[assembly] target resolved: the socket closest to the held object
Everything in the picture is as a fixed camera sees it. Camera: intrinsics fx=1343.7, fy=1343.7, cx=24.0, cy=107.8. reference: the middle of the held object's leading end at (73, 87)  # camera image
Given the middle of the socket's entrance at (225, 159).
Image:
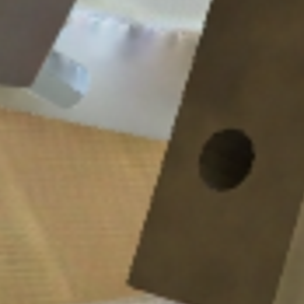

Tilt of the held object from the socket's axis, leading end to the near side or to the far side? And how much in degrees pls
Hard to tell from this view: somewhere between 9° to the near side and 21° to the far side. A closer look or another angle would help.
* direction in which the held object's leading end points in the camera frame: [0.66, 0.35, 0.67]
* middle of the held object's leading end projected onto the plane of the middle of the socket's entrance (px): (225, 161)
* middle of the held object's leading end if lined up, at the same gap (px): (73, 85)
